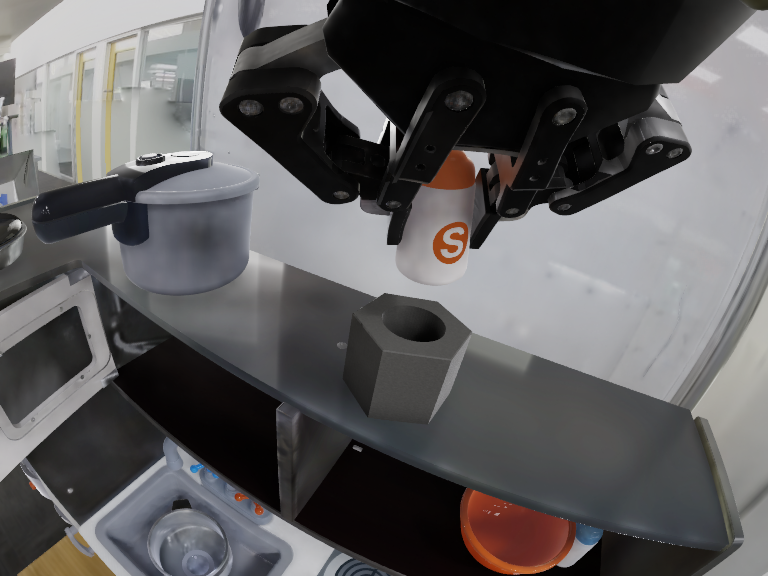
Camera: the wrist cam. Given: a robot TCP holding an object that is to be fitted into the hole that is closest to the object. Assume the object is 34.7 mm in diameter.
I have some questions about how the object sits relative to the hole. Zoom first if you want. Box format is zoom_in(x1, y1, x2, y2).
zoom_in(300, 120, 580, 400)
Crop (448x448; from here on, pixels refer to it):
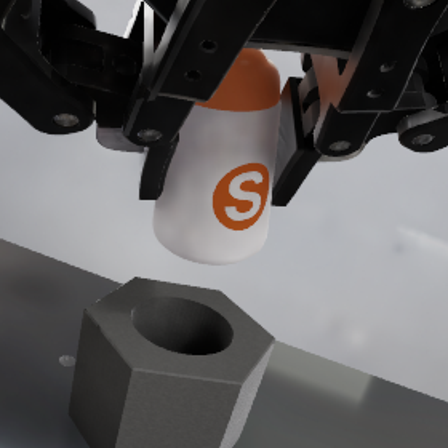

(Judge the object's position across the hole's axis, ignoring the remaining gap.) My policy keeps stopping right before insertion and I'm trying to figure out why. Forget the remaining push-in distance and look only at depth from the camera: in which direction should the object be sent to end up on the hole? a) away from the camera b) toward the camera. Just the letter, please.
a

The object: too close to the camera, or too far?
Too close

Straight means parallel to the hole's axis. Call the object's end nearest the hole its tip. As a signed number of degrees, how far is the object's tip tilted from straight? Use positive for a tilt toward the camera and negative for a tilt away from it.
-12°

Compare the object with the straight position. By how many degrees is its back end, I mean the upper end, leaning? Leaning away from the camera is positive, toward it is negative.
-12°

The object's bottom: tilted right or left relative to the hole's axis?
Right

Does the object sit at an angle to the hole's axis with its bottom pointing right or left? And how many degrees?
6° right

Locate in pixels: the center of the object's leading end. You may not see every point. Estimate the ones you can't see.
(208, 235)

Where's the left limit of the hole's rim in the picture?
(132, 310)

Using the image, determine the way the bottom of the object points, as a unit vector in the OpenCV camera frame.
[-0.03, 0.79, 0.61]

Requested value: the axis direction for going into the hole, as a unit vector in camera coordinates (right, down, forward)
[-0.17, 0.88, 0.45]

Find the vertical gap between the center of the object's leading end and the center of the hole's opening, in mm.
37

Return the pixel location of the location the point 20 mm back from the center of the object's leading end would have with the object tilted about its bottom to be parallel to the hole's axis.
(224, 173)

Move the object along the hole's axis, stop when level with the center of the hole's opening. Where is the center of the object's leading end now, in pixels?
(182, 337)

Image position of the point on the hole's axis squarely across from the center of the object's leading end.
(207, 225)
